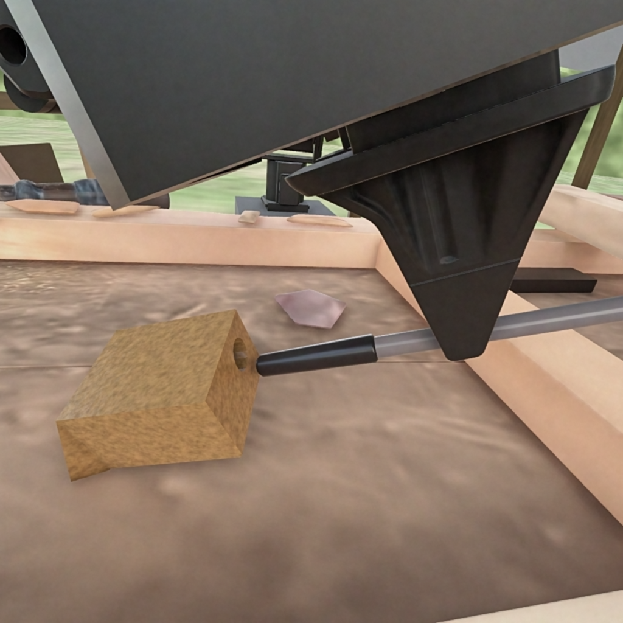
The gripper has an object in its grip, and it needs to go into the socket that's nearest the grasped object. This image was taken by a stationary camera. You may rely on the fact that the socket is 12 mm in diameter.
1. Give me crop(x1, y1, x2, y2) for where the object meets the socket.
crop(200, 320, 350, 470)
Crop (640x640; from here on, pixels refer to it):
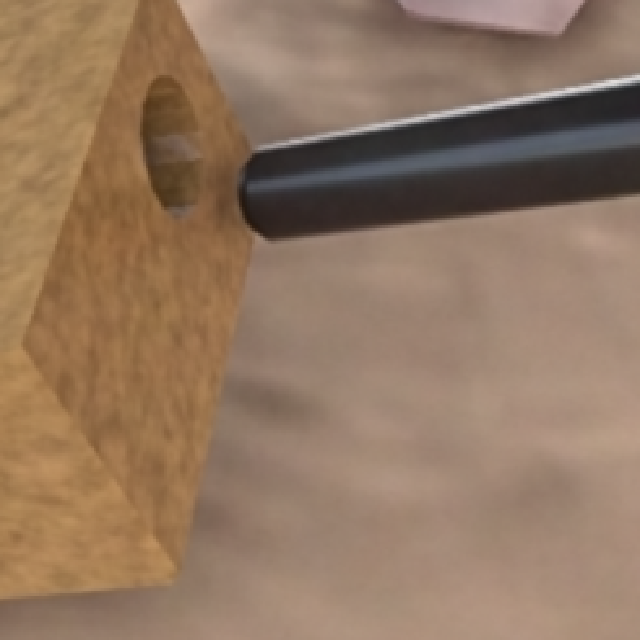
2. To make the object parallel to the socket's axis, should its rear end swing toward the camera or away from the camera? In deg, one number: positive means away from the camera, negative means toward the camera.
+1.5
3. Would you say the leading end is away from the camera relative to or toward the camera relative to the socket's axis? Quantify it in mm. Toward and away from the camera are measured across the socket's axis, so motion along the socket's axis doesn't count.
away, 5.0 mm
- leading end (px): (252, 197)
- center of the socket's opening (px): (173, 146)
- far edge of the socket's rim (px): (201, 143)
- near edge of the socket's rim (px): (142, 149)
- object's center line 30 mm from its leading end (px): (590, 143)
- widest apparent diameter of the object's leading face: 96 px
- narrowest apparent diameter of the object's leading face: 38 px
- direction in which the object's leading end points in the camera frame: [-0.95, 0.18, 0.24]
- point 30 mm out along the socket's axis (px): (518, 94)
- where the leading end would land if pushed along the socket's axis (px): (204, 204)
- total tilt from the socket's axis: 1.8°
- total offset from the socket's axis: 7.3 mm
